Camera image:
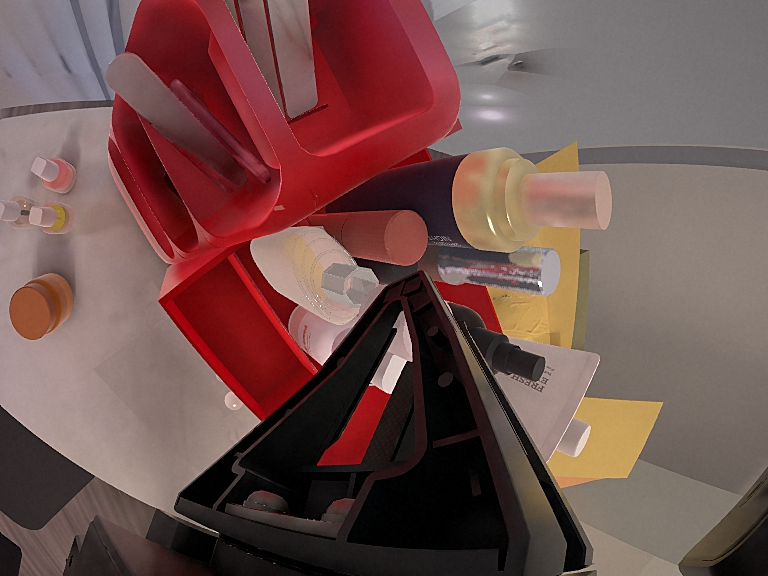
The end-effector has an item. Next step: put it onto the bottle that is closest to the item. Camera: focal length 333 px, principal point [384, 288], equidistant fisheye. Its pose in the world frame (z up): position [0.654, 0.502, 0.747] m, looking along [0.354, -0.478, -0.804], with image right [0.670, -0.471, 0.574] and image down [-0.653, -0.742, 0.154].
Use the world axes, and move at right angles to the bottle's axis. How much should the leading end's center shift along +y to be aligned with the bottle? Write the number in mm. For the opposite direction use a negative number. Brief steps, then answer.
Move down in the image ≈ -6.5 mm, along [-0.85, -0.53, 0.00]
Move farther from the camera ≈ -0.5 mm, along [0.53, -0.85, 0.00]
y: -6.5 × -0.53 + -0.5 × -0.85 = 3.9 mm
=> 3.9

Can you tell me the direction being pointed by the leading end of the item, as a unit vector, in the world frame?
[0.00, -0.05, -1.00]

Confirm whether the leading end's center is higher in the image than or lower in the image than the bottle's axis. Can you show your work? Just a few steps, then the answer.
Leading end at [385, 315], bottle at [361, 288]
Gap along the axis ≈ 18.9 mm
Pushed straight on, it lands at [356, 304]
Its miss has a component of 16.9 px down in the image
Scale that way ≈ 2.6 px/mm
Offset = 16.9 / 2.6 = 6.5 mm
=> lower

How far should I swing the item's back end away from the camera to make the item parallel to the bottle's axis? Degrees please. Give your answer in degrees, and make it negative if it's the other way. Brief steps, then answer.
Leading end at [385, 315]
10 mm back along its center line: [402, 320]
If it were straight, that would be at [403, 322]
The difference has a component of 1.0 px closer to the camera
At about 2.38 px/mm, that's 1.0 / 2.38 = 0.4 mm
Its back end leans asin(0.4 / 10) = 2° that way, so its leading end points farther from the camera
=> 2
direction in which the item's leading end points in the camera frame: [-0.55, -0.11, 0.83]
